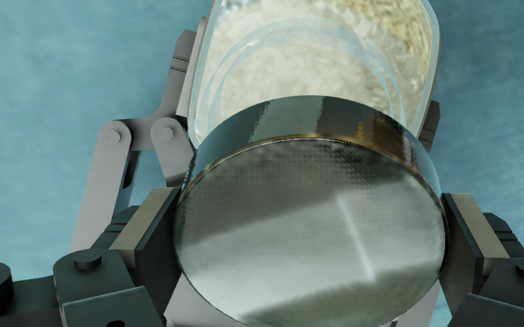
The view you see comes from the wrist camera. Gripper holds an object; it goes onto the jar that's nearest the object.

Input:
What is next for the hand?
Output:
Swing the object's tail end 11° to the near side, pivoting on its leading end. Shift the object 0.0049 m left and 0.0087 m to the near side. Then slide it straight on.
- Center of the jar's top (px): [300, 135]
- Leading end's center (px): [311, 204]
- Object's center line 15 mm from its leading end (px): [310, 244]
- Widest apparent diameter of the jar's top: 210 px
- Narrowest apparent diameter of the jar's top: 192 px
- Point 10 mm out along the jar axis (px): [298, 149]
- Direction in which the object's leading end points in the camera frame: [0.03, -0.58, 0.81]
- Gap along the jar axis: 0.0242 m
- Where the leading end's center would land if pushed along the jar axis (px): [314, 164]
